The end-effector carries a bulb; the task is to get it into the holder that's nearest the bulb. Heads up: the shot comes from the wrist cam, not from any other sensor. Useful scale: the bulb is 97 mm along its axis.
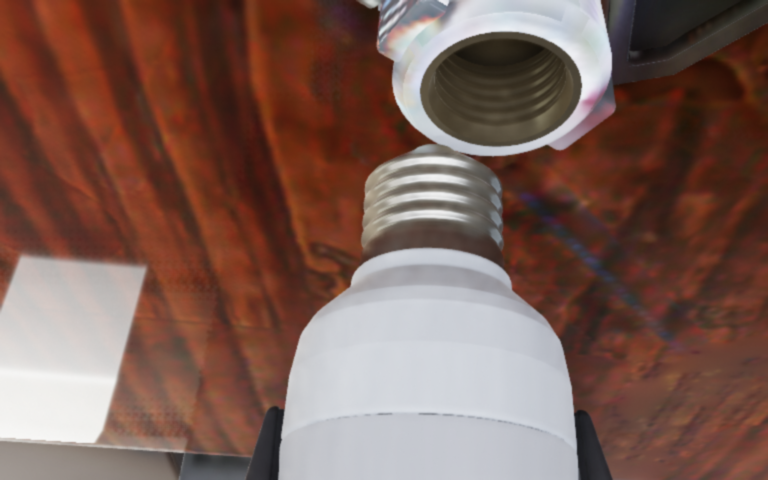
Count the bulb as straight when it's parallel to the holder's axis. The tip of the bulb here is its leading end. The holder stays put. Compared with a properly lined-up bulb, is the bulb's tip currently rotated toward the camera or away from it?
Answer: The tip is rotated 7° toward the camera.
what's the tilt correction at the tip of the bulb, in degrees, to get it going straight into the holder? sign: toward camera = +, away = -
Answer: -7°
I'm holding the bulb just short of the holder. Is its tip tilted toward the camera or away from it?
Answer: Toward the camera.
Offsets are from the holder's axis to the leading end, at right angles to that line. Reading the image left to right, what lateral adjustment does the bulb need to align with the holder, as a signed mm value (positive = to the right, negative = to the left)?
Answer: +13 mm
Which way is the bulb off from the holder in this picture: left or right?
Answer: left
